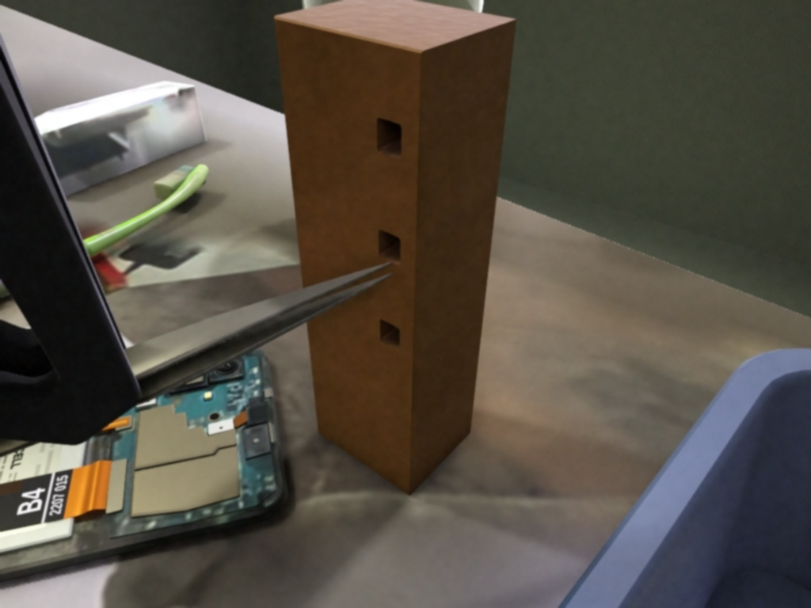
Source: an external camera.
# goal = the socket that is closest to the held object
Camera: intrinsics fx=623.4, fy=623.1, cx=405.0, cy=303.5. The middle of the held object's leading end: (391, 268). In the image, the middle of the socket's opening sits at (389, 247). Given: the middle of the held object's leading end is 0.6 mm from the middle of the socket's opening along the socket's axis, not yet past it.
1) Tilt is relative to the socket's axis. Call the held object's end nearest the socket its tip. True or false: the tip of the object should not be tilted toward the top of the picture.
False
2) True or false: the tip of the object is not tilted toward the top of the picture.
True
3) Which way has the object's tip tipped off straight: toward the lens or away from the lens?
Toward the lens, by 21°.
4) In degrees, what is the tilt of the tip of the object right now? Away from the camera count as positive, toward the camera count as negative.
-21°
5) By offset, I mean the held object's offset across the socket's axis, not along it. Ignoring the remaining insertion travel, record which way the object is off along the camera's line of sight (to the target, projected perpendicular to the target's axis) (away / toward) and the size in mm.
Away, 2.5 mm
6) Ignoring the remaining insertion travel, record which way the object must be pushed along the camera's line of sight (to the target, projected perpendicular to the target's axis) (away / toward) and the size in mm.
Toward, 2.5 mm
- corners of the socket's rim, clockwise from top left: (378, 228), (400, 238), (400, 266), (378, 256)
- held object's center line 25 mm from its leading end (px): (285, 312)
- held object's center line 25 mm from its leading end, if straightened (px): (308, 323)
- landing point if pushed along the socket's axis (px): (393, 267)
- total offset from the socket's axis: 4.8 mm
